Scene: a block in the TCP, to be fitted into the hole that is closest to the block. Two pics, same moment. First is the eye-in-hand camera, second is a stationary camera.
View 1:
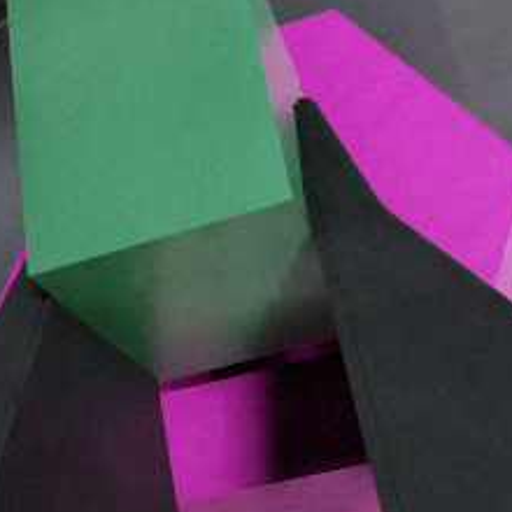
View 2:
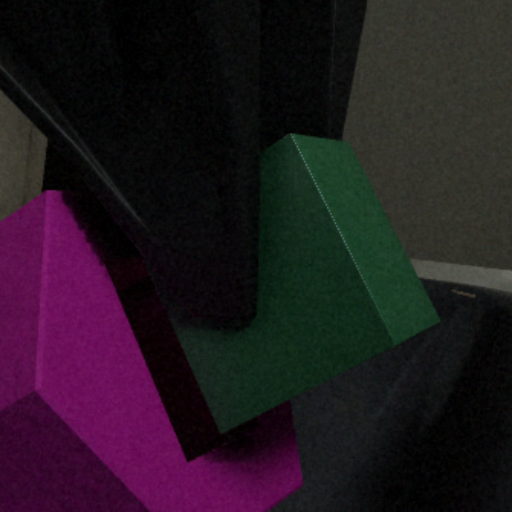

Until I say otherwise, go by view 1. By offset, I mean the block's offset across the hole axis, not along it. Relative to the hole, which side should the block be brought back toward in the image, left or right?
Left
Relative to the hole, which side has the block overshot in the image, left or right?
Right
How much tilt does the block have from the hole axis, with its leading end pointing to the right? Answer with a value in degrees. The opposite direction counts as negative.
0
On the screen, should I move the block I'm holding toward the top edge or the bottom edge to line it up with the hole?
top
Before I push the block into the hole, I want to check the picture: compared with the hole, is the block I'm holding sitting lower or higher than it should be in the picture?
lower
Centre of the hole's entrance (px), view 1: (243, 238)
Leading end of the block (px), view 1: (231, 223)
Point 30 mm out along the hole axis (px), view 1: (170, 129)
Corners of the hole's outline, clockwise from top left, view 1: (140, 148), (310, 96), (367, 344), (171, 391)
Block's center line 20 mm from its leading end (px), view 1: (182, 149)
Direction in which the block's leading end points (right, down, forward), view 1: [0.32, 0.40, 0.86]
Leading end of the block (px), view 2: (213, 321)
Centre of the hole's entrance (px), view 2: (186, 347)
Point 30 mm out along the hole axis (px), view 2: (311, 277)
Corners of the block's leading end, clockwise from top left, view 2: (131, 234), (208, 228), (287, 399), (220, 435)
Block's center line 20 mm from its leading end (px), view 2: (297, 274)
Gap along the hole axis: 8.0 mm
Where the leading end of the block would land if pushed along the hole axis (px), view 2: (181, 339)
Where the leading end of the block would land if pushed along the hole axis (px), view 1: (248, 247)
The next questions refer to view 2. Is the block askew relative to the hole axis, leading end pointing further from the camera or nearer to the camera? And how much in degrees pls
0°
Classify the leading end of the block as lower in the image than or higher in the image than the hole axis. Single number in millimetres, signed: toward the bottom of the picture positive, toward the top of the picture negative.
-1.7
